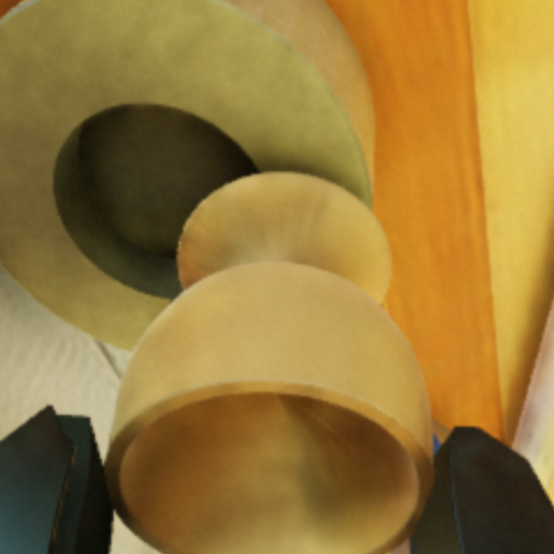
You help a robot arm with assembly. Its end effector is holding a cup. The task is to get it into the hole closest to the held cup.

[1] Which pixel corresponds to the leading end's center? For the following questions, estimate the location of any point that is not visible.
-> (285, 265)

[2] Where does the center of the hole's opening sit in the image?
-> (164, 212)

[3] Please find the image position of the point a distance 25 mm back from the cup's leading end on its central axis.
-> (280, 345)

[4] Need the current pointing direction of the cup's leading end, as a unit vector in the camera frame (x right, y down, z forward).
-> [0.00, -0.68, 0.73]

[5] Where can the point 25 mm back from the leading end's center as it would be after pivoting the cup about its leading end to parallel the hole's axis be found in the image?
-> (270, 346)

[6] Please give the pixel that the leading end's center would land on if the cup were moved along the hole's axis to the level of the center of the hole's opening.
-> (286, 257)

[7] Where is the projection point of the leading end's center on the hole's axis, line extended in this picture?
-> (160, 220)

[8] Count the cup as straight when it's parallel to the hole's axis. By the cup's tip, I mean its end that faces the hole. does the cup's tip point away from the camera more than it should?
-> yes

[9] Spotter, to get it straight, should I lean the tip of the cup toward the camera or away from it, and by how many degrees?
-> Toward the camera, 1.6°
